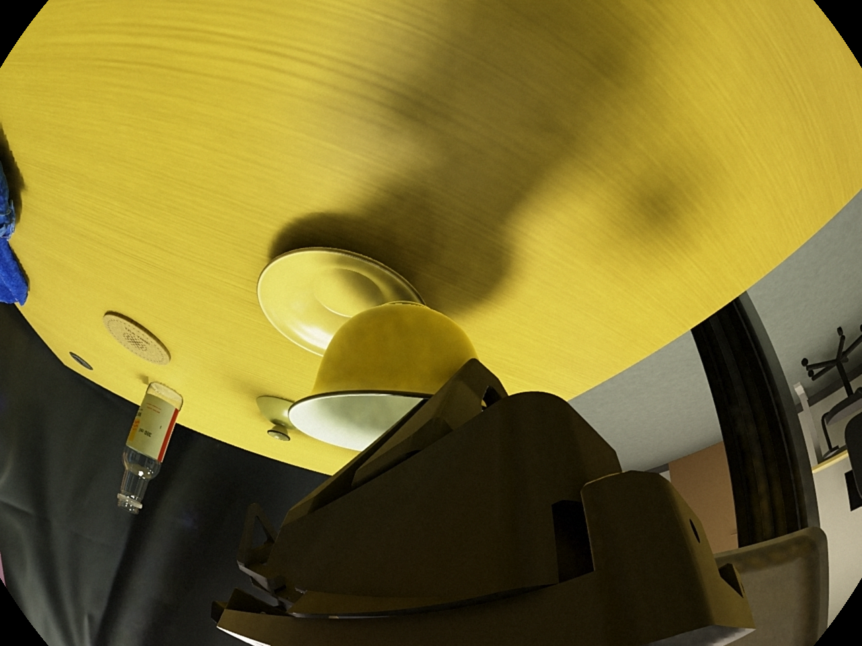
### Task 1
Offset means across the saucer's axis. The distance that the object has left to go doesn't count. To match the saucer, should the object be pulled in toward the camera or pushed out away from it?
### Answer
Pushed out

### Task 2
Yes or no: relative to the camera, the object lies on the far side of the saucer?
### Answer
No

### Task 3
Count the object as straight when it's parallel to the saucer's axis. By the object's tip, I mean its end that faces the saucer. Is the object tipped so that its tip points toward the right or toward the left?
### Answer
Its tip points toward the left.

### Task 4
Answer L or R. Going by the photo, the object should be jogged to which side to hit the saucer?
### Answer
L

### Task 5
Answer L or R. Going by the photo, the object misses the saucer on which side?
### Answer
R

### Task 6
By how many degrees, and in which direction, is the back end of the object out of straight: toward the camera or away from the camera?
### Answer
2°, away from the camera

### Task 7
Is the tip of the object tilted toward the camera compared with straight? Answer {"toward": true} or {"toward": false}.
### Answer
{"toward": true}
